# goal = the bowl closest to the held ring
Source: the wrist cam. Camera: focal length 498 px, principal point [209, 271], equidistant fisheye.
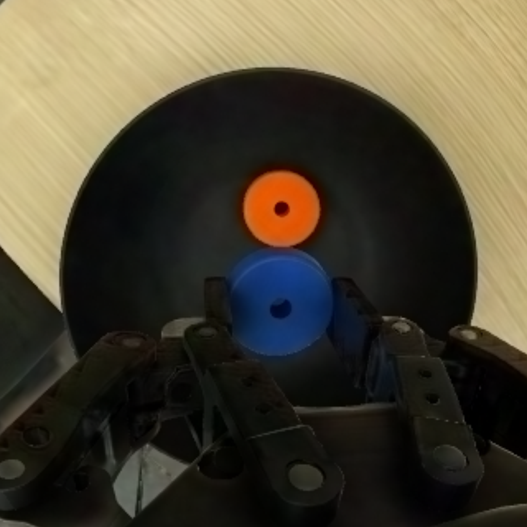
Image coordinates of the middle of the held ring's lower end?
[276, 295]
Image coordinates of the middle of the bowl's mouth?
[274, 290]
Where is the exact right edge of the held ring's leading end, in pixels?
[327, 294]
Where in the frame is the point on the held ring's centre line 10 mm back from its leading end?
[280, 308]
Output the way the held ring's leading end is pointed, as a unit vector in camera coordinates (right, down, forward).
[-0.04, -0.37, 0.93]
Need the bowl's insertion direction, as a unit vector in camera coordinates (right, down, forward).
[0.05, -0.17, 0.98]
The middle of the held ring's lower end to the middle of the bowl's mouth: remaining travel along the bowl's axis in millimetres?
Hard to tell from nearly end-on: probably 8 to 28 mm. A look from the side would settle it.
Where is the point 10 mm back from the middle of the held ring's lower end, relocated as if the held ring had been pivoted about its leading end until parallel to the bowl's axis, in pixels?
[278, 302]
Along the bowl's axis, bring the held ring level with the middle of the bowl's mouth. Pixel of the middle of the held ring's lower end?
[272, 286]
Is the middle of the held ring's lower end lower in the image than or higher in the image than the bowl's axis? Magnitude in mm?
2 mm higher
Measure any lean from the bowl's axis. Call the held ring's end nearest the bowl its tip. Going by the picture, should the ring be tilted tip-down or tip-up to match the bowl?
tip-down
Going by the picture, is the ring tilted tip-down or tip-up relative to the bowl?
tip-up
